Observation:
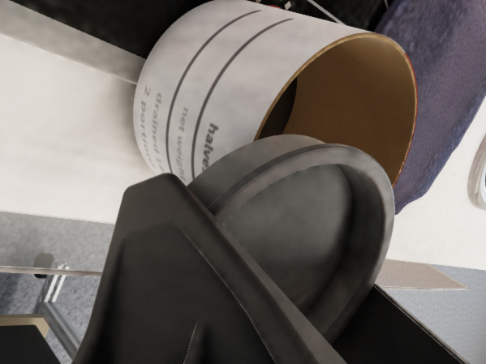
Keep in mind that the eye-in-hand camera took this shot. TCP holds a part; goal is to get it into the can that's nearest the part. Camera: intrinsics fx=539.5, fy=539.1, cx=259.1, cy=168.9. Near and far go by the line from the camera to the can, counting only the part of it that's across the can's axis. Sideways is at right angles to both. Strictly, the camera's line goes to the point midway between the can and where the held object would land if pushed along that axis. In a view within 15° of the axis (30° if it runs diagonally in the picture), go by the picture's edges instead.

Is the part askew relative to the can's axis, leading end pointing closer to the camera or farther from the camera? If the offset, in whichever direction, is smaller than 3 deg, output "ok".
ok

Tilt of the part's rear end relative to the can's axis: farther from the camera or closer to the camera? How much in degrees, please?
closer, 1.5 deg

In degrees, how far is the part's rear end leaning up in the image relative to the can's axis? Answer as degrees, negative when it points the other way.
-3.7

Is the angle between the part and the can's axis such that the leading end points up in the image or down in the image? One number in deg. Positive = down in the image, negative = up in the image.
-3.7

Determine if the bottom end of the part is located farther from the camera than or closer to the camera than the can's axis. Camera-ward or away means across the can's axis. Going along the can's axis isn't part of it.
closer

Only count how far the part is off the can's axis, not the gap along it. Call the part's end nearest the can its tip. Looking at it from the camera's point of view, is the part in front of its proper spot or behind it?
front
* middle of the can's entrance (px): (339, 159)
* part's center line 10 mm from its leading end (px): (281, 281)
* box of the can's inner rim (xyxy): [244, 37, 413, 266]
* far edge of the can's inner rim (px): (385, 197)
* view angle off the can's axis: 55.8 deg
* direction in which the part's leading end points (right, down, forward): [-0.60, -0.43, 0.67]
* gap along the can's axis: 4.3 mm
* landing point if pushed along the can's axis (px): (241, 247)
